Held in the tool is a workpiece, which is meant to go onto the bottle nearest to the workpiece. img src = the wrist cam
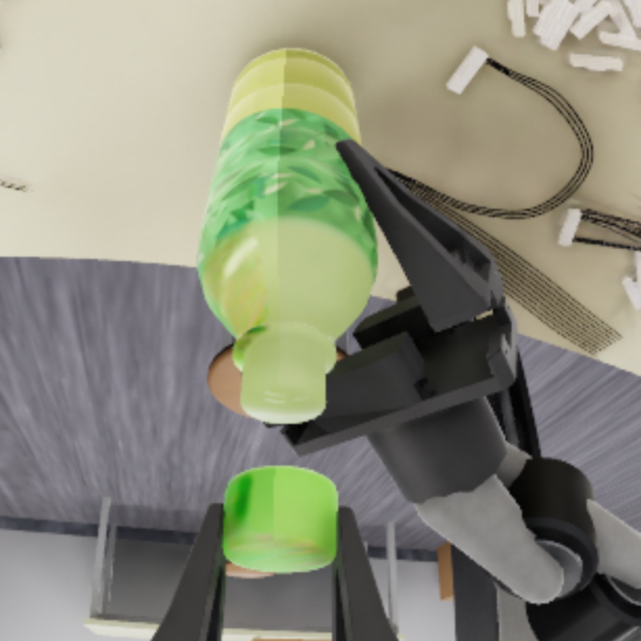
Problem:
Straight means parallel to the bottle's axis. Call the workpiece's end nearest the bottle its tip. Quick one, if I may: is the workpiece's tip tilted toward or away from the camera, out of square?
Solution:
Away

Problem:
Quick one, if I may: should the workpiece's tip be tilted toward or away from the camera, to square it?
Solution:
Toward

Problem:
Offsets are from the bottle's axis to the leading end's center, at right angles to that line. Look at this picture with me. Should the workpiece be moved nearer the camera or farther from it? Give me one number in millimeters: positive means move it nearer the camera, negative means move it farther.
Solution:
+3.3 mm

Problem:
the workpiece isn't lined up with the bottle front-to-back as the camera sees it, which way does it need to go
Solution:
forward, toward the camera

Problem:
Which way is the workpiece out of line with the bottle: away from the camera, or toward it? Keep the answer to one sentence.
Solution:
It is out of line away from the camera.
